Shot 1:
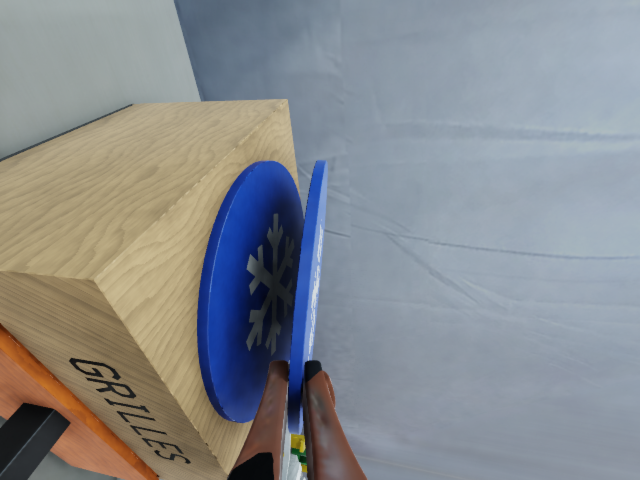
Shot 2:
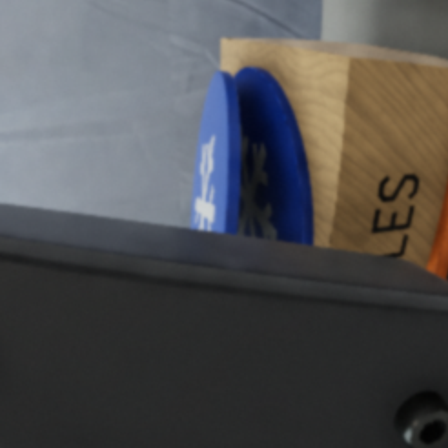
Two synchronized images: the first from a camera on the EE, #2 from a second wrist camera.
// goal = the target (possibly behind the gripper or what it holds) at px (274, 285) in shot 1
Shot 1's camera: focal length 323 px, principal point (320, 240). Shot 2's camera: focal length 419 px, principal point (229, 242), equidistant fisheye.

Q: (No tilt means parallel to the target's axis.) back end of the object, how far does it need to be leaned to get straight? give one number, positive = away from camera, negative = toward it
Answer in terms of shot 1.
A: -10°

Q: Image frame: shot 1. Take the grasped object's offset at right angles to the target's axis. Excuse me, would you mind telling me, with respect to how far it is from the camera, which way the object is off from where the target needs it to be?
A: Too near the camera

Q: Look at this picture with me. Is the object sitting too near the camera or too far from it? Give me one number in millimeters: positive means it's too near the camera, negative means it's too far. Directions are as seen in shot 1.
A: +1.9 mm
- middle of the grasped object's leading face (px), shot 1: (307, 288)
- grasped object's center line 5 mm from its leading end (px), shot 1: (316, 289)
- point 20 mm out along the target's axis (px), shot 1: (306, 288)
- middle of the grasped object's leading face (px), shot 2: (212, 208)
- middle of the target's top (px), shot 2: (249, 201)
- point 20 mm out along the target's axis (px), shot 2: (214, 205)
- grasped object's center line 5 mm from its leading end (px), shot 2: (203, 208)
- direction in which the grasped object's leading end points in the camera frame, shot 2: [0.98, 0.05, 0.18]
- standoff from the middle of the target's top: 2.14 cm
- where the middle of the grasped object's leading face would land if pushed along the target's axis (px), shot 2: (249, 204)
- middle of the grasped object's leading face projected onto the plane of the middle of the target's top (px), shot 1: (273, 285)

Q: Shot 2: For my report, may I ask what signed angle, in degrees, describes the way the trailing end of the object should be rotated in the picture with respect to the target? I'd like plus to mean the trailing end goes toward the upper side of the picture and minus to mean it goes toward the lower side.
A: -10°

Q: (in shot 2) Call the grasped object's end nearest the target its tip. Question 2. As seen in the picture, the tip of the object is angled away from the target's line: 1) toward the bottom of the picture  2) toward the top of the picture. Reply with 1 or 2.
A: 1

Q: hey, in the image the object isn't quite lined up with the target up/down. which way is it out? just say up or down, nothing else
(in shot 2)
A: down

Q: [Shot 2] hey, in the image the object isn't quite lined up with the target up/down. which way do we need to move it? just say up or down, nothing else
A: up
